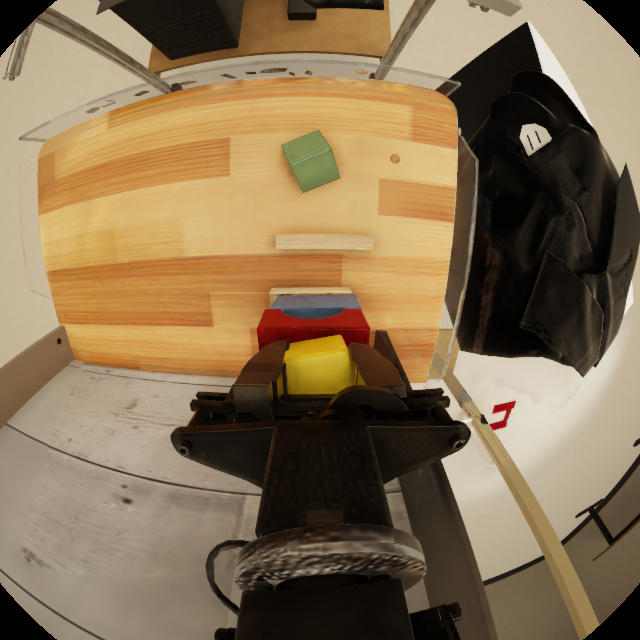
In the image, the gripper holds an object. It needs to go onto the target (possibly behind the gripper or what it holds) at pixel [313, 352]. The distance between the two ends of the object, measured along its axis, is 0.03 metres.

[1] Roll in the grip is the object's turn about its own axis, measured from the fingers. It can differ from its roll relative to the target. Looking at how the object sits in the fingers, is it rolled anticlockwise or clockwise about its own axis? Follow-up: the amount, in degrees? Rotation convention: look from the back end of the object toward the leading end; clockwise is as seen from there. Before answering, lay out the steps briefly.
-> Across its leading end, its midline runs from [292, 369] to [345, 360]
Square in the fingers, that would run from [291, 365] to [346, 364]
So it's rolled about 9° anticlockwise
Final answer: Anticlockwise, 9°
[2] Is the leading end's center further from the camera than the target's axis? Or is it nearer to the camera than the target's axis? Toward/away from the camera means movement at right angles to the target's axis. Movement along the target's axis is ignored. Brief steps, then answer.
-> Leading end at [318, 365], target at [313, 352]
Gap along the axis ≈ 7.1 mm
Pushed straight on, it lands at [318, 358]
Its miss has a component of 6.2 px further from the camera
Scale that way ≈ 1.58 px/mm
Offset = 6.2 / 1.58 = 3.9 mm
Final answer: Further
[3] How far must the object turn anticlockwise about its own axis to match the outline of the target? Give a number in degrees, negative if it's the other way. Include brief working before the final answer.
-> Across its leading end, its midline runs from [292, 369] to [345, 360]
Matched to the target, that would run from [291, 365] to [346, 364]
So it's rolled about 9° anticlockwise
Final answer: -9
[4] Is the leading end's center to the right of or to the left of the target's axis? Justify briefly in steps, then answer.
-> Leading end at [318, 365], target at [313, 352]
Gap along the axis ≈ 7.1 mm
Pushed straight on, it lands at [318, 358]
Its miss has a component of 4.6 px to the right
Scale that way ≈ 1.82 px/mm
Offset = 4.6 / 1.82 = 2.5 mm
Final answer: Right
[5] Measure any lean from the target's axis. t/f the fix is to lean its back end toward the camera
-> false
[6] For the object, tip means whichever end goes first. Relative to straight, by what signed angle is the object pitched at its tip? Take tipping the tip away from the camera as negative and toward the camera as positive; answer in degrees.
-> -15°
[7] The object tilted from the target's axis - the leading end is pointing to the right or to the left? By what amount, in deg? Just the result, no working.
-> 0°
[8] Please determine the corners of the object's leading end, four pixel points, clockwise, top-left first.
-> [286, 343], [341, 333], [349, 385], [297, 394]
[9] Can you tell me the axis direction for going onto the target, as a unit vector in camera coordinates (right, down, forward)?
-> [-0.03, -0.38, 0.92]
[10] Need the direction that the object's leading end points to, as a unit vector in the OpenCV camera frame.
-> [-0.02, -0.13, 0.99]
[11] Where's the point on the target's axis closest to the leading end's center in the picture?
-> [313, 359]
